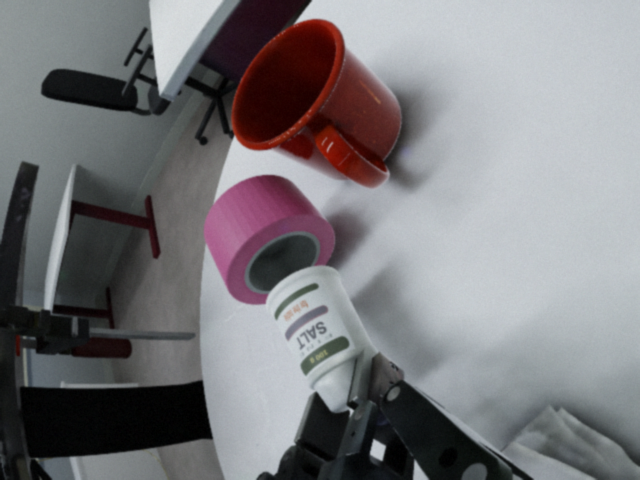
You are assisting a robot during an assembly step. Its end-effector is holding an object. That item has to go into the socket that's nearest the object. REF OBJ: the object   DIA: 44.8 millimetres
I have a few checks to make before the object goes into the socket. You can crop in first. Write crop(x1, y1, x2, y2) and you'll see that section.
crop(210, 180, 450, 420)
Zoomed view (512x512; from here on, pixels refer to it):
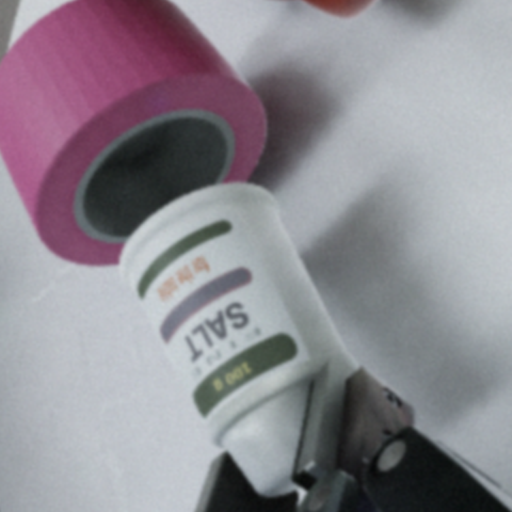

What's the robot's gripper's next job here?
Swing the object's rear end 6° right, pivoting on its leading end. Shift the object 1 mm away from the camera. Then slide it straight in.
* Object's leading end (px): [197, 237]
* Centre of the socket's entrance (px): [157, 180]
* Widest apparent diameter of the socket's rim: 161 px
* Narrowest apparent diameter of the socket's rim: 94 px
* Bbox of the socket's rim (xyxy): [83, 117, 227, 236]
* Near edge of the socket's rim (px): [129, 137]
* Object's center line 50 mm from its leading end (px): [285, 403]
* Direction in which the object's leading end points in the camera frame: [-0.43, -0.70, 0.57]
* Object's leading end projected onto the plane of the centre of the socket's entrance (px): [158, 178]
